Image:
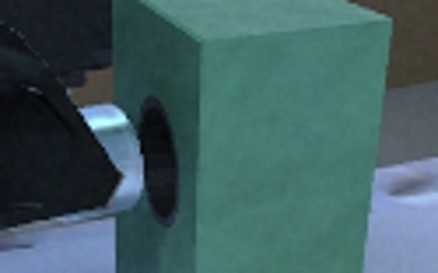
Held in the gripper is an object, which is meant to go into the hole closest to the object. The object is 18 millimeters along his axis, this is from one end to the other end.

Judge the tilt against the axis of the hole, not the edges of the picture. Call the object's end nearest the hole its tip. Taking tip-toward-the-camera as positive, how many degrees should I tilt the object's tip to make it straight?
14 degrees
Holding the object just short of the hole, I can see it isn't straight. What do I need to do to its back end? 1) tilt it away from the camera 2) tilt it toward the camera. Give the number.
1
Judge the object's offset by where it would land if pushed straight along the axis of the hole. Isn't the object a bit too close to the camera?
Yes
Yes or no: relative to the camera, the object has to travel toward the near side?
No
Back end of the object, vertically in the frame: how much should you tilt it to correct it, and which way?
4°, up
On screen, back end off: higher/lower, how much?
Lower, 4°
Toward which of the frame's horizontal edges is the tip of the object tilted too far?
Toward the top edge
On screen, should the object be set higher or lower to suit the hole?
lower
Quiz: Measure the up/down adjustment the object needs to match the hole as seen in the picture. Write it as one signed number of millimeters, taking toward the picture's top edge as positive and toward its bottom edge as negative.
-2 mm
